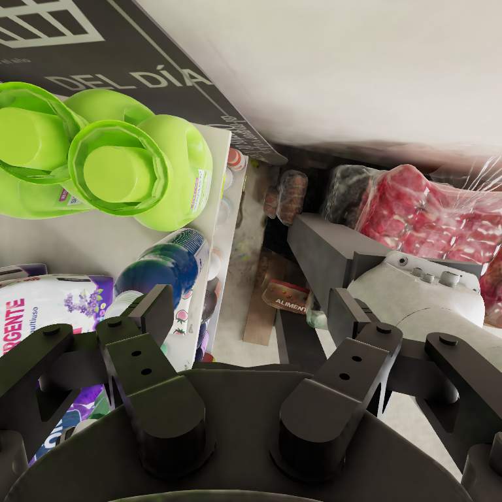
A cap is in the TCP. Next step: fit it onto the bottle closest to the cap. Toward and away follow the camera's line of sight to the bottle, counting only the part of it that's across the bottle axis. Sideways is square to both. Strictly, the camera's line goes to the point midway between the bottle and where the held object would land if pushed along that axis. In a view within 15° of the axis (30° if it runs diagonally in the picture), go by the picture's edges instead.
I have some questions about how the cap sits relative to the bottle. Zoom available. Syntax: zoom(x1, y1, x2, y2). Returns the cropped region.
zoom(20, 370, 120, 470)
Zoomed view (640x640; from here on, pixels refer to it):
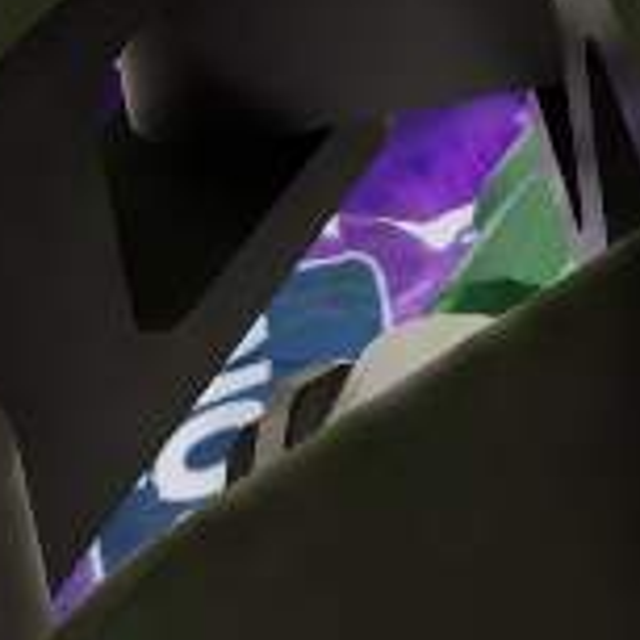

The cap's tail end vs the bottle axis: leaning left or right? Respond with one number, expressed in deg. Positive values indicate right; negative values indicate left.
10

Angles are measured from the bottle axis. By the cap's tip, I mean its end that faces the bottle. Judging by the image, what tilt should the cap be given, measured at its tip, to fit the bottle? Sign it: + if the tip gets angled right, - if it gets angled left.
10°

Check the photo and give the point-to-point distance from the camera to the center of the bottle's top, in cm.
48.8 cm

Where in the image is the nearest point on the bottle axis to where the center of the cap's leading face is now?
(489, 382)

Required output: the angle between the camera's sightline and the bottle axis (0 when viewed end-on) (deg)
48 degrees

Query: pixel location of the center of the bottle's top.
(509, 351)

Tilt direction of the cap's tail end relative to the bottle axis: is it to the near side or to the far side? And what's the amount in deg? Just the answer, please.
far side, 9 degrees

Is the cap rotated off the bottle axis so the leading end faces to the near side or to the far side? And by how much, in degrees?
near side, 9 degrees

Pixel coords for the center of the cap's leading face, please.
(474, 380)

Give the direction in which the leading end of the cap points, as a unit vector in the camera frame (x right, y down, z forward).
[-0.04, -0.44, 0.90]

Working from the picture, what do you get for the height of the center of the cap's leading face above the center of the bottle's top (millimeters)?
7.9 mm

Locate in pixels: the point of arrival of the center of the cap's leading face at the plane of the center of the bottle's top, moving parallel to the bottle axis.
(494, 349)

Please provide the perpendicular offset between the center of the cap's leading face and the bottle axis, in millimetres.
3.0 mm
